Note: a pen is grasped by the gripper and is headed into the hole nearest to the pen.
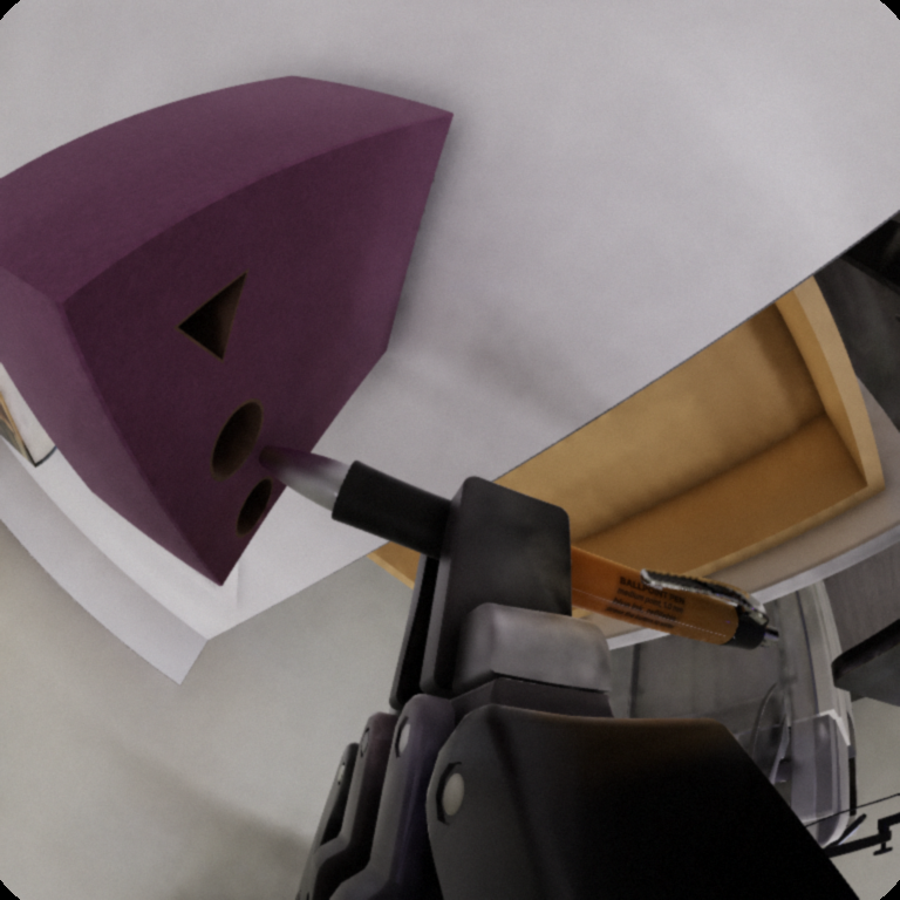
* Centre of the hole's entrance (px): x=238, y=440
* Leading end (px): x=262, y=453
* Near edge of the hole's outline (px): x=221, y=431
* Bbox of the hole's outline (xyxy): [212, 402, 261, 477]
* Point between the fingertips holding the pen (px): x=494, y=526
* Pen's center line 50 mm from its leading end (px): x=505, y=552
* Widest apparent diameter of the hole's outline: 83 px
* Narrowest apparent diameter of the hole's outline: 34 px
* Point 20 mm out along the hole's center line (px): x=337, y=495
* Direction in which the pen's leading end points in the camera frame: [-0.92, -0.38, -0.11]
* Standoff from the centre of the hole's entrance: 2 mm
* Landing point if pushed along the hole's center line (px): x=255, y=449
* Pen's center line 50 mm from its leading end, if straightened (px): x=502, y=574
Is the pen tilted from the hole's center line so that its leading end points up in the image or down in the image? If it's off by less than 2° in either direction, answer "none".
Down
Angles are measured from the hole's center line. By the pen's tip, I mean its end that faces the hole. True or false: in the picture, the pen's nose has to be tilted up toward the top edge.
True
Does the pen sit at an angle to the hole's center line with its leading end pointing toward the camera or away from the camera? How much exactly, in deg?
Toward, 5°
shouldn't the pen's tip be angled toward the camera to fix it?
no
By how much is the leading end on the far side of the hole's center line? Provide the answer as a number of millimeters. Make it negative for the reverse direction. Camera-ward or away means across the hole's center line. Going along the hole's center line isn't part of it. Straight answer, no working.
+9
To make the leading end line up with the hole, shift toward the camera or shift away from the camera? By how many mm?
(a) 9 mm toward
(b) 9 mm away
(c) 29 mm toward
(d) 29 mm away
a
